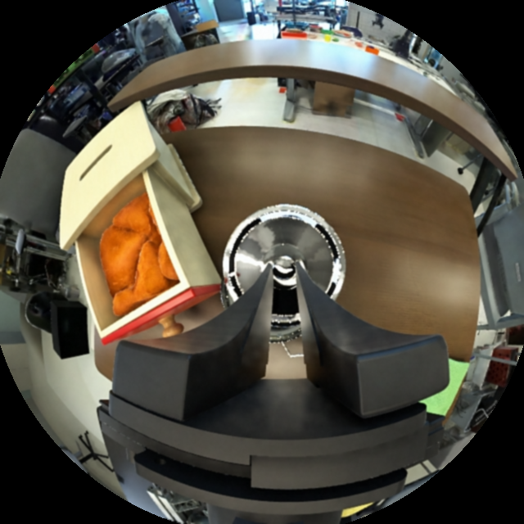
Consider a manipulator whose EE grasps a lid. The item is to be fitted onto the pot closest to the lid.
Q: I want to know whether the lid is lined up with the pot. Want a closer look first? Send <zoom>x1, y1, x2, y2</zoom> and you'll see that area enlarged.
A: <zoom>190, 160, 440, 410</zoom>
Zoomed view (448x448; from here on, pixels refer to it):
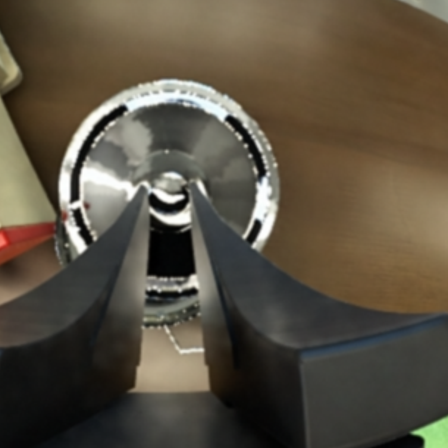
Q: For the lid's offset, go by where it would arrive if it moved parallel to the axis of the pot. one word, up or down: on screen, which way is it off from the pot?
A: up
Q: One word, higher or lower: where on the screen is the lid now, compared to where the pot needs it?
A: higher
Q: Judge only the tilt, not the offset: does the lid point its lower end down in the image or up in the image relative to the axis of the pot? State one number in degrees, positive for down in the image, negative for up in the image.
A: -13
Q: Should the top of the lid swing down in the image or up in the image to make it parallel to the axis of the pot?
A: Up
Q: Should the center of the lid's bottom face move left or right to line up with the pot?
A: Left
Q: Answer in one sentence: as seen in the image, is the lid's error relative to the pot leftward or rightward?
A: Its error is rightward.
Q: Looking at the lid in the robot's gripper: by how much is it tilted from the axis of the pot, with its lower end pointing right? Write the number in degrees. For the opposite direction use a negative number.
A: 2
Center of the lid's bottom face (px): (169, 192)
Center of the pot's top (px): (150, 230)
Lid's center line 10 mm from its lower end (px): (168, 194)
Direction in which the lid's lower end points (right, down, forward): [0.13, -0.05, 0.99]
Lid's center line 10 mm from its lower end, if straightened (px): (169, 189)
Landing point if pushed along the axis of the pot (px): (168, 199)
